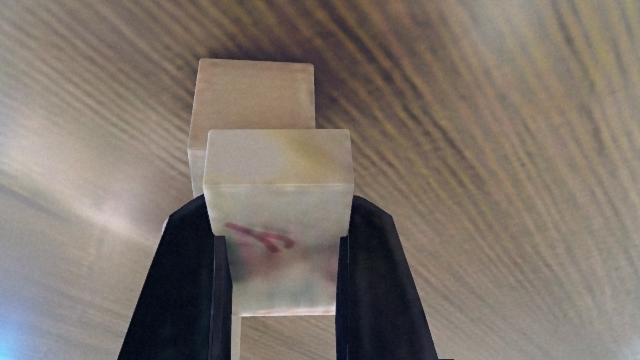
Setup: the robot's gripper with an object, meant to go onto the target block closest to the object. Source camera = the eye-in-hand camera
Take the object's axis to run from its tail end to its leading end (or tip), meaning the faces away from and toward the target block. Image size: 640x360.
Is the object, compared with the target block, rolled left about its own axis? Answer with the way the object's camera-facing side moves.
Yes

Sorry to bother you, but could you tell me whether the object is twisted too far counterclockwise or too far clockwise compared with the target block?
Counterclockwise

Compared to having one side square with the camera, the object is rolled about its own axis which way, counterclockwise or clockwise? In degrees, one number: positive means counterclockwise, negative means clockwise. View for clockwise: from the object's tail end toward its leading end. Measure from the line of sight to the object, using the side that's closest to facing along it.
1

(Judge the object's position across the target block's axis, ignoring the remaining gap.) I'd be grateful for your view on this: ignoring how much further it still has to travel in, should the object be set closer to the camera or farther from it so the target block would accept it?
closer

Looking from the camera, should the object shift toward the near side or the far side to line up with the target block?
Near side

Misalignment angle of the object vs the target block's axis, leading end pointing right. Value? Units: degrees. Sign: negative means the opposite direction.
0

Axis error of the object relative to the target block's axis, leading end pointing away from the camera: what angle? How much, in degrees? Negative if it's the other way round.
1

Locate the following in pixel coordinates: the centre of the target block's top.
[251, 188]

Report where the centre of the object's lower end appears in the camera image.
[282, 209]

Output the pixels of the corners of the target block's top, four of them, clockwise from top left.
[185, 148], [317, 153], [306, 221], [195, 218]

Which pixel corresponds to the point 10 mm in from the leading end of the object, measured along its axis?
[282, 244]

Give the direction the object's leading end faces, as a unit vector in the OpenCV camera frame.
[-0.04, -0.80, 0.60]

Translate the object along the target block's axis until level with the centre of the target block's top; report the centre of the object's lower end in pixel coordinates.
[282, 201]

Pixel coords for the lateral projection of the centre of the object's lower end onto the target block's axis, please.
[251, 196]
